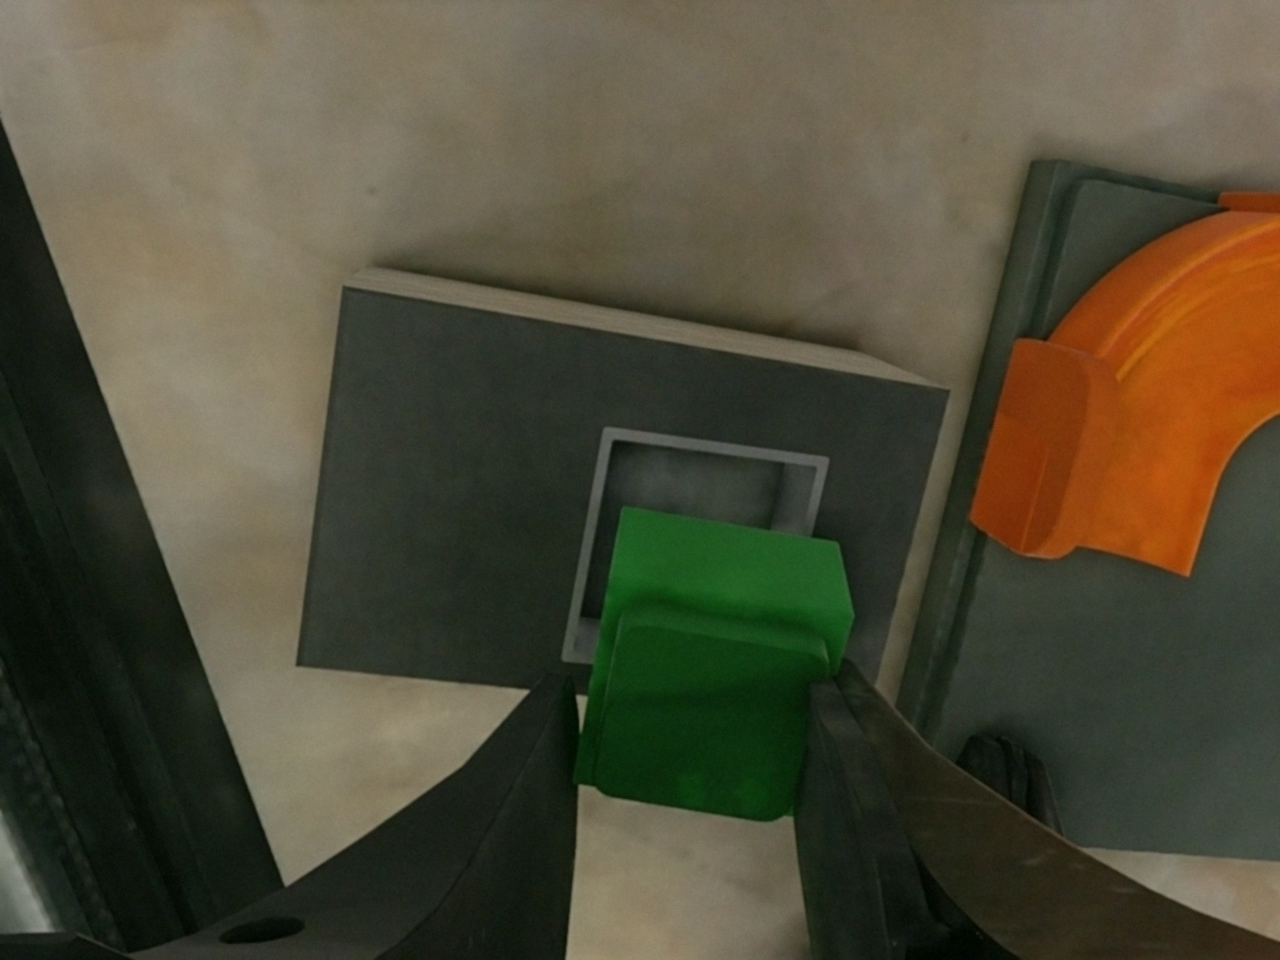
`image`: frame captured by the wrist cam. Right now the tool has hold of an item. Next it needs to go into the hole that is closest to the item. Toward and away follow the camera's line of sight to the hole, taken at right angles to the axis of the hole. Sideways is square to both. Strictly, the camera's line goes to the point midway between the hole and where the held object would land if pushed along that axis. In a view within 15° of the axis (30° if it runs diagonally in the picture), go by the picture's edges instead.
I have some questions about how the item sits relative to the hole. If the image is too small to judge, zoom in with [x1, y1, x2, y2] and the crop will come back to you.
[510, 330, 970, 790]
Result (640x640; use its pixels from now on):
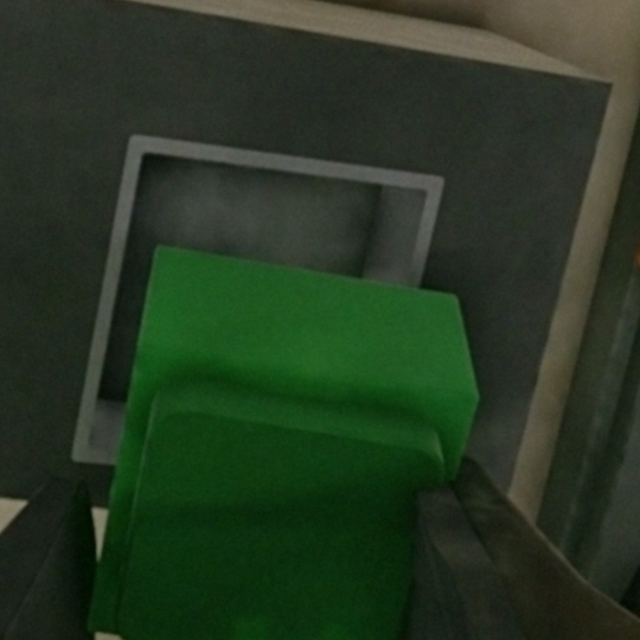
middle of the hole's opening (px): (256, 319)
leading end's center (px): (275, 403)
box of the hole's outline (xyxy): [86, 146, 428, 478]
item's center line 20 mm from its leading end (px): (277, 523)
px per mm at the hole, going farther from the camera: 8.8
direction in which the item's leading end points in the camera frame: [0.04, -0.42, 0.91]
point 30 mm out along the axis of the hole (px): (328, 432)
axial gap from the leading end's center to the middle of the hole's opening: 0.0082 m
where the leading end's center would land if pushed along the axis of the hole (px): (258, 374)
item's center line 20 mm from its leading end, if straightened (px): (324, 489)
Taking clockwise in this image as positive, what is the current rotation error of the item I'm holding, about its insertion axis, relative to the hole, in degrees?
-2°
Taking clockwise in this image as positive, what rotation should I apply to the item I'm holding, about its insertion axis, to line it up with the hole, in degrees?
+2°
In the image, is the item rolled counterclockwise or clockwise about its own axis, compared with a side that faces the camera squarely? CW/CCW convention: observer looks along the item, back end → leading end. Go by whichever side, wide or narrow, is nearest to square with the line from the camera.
clockwise
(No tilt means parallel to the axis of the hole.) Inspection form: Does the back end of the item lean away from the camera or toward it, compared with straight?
The back end leans 3° away from the camera.
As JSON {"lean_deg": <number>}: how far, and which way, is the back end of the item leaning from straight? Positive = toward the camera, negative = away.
{"lean_deg": -3}
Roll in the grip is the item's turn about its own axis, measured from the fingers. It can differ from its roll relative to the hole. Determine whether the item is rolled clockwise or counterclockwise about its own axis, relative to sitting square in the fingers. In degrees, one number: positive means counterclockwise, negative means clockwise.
-13
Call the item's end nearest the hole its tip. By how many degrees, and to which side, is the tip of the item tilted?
15° to the right
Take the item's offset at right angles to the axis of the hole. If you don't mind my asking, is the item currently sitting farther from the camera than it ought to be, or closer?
farther
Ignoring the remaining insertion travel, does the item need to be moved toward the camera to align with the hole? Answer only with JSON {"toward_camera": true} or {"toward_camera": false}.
{"toward_camera": true}
